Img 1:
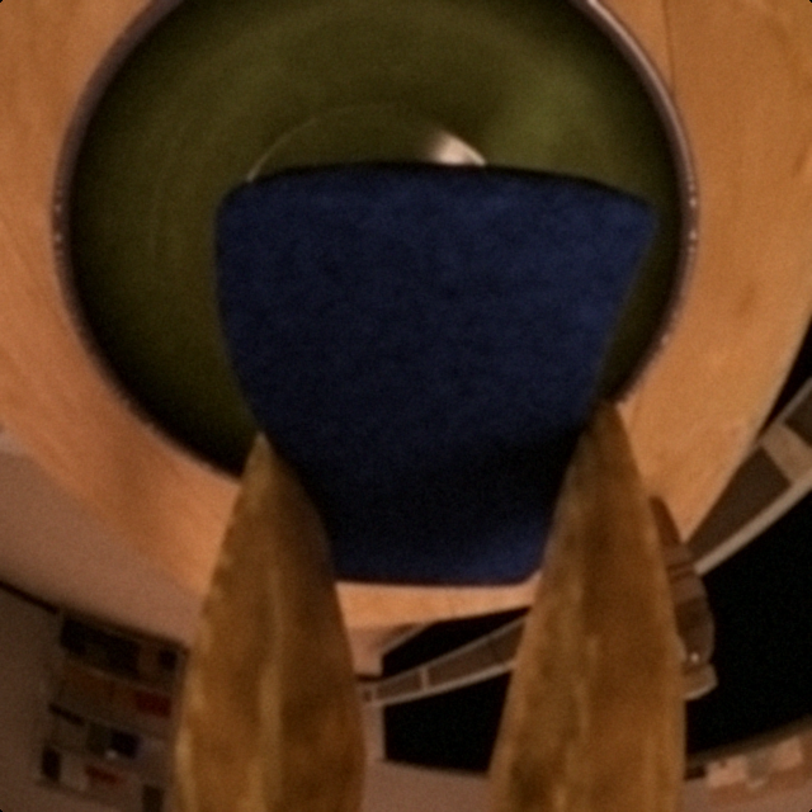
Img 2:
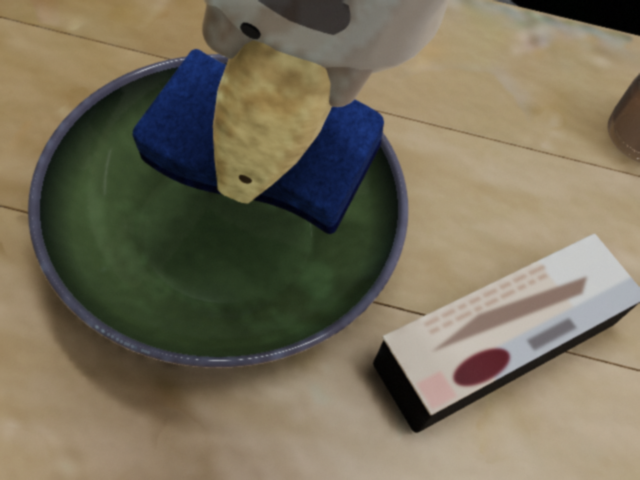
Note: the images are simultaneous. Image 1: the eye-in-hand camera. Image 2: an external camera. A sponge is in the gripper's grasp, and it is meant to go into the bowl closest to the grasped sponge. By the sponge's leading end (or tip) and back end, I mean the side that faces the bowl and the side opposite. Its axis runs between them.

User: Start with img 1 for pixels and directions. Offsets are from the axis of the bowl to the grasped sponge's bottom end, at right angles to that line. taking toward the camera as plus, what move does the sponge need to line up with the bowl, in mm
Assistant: +15.0 mm
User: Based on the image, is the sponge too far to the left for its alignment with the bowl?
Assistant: No
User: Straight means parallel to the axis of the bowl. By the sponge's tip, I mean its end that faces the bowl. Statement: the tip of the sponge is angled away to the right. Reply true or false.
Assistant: true
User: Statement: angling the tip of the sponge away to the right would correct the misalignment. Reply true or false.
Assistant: false
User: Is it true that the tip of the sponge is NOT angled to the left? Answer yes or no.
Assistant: yes
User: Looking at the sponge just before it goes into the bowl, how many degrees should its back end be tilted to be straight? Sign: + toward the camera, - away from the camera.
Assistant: -4°
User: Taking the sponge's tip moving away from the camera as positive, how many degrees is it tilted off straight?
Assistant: 4°
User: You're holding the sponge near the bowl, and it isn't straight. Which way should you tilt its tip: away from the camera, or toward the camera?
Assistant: toward
